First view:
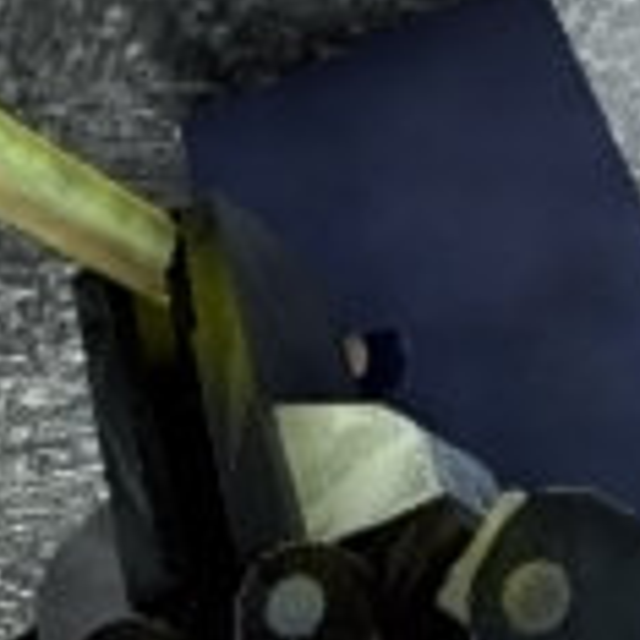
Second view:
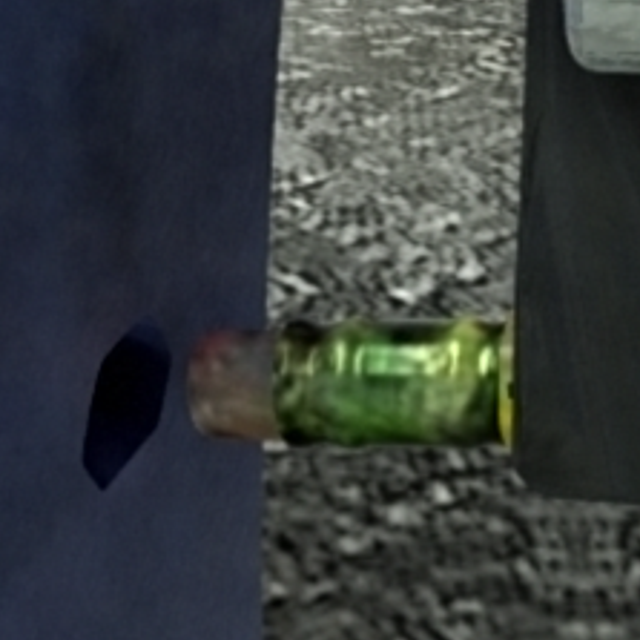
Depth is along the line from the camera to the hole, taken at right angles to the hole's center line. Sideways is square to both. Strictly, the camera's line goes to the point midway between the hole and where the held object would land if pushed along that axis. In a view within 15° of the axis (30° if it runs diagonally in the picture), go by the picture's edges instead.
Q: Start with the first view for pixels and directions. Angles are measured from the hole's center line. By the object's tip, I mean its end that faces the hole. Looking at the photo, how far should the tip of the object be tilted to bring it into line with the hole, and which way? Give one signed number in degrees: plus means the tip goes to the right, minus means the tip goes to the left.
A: -13°
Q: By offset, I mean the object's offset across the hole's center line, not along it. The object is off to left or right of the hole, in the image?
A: Left
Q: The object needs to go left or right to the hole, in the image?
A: Right
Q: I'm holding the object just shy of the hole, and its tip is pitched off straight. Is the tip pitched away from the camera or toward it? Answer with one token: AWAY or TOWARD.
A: AWAY
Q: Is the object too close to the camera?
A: Yes.
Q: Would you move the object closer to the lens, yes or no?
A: No
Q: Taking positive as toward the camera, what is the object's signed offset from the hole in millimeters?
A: +1.2 mm
